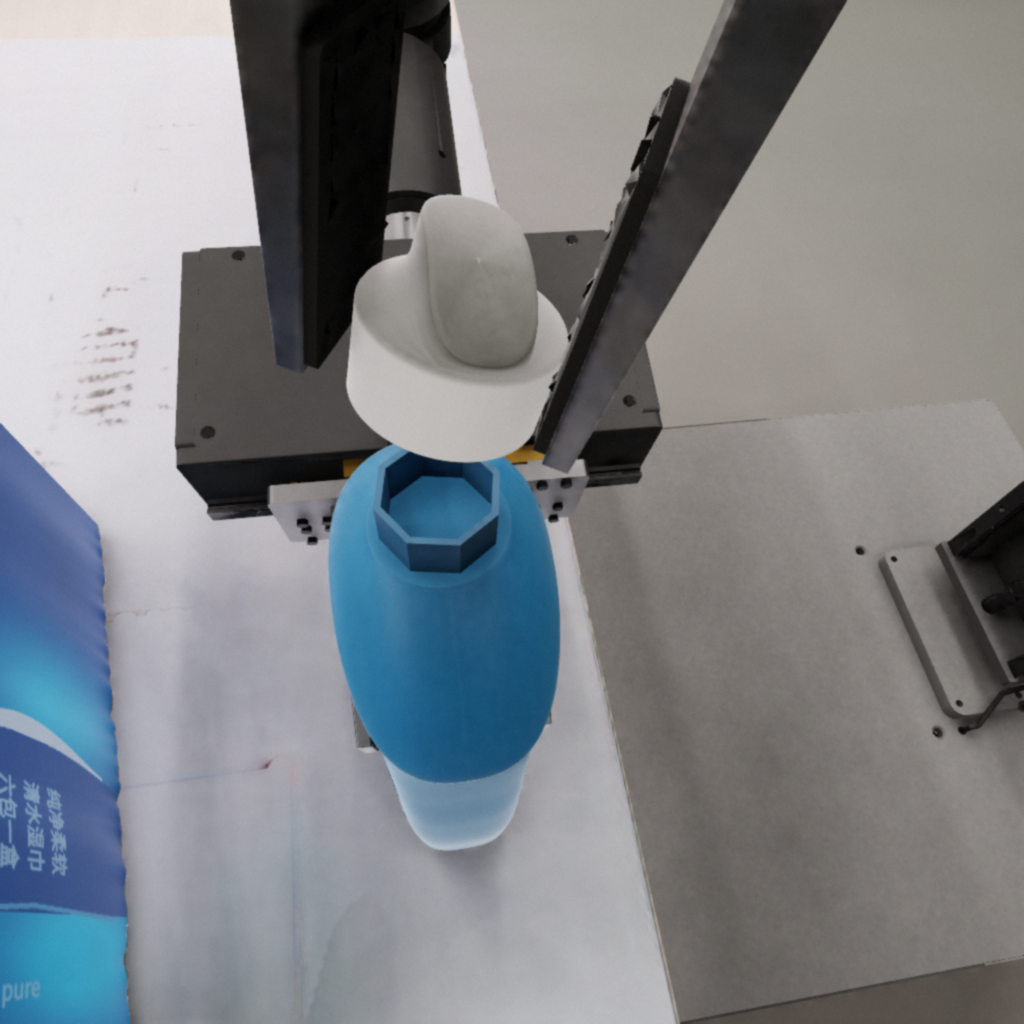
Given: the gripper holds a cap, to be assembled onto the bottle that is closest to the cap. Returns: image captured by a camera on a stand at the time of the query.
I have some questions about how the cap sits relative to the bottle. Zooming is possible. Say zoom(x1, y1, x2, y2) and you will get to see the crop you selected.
zoom(150, 160, 640, 650)
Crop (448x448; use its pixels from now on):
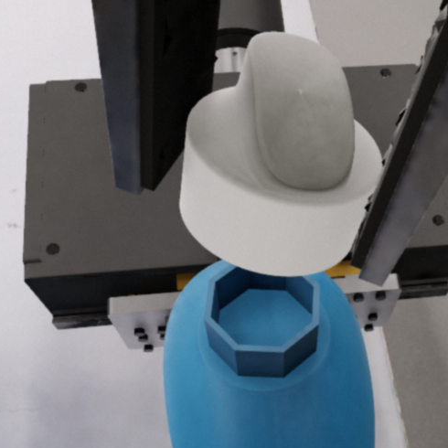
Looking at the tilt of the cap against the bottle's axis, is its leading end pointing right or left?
left
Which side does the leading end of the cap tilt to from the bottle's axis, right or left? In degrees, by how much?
13 degrees left
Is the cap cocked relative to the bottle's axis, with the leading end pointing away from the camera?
no
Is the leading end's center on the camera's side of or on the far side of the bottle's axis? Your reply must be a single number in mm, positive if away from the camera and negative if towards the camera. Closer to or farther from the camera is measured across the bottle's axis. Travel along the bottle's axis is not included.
-1.3
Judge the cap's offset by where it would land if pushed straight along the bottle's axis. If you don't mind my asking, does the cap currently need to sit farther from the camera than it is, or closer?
farther
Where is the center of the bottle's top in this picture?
(263, 301)
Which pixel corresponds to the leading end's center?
(269, 214)
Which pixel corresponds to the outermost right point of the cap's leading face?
(353, 226)
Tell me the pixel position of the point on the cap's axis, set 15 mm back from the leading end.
(287, 142)
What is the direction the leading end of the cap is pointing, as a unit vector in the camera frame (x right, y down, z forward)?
[-0.26, 0.66, 0.70]
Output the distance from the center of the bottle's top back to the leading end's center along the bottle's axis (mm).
31.6
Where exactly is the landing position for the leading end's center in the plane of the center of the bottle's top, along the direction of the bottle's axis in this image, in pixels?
(272, 306)
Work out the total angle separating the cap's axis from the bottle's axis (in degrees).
18
